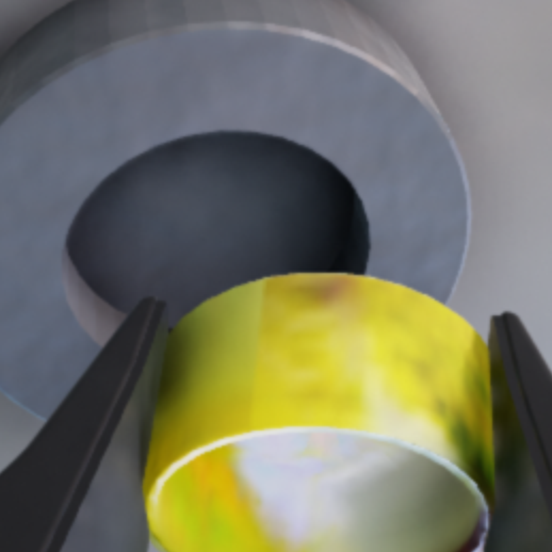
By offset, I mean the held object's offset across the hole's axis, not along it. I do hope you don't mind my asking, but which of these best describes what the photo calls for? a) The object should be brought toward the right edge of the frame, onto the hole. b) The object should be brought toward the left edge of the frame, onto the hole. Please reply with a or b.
b
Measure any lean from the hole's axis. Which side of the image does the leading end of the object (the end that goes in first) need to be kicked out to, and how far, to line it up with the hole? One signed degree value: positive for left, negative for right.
15°
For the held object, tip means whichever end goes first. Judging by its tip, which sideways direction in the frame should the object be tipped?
Left
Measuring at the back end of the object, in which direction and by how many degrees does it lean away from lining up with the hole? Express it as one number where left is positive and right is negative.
+15°
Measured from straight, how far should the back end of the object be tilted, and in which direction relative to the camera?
9°, toward the camera
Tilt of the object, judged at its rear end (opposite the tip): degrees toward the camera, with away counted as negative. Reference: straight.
-9°
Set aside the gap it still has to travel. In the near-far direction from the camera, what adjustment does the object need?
Move it farther from the camera.
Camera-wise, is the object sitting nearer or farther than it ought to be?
nearer
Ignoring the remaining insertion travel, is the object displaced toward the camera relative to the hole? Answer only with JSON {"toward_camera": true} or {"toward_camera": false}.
{"toward_camera": true}
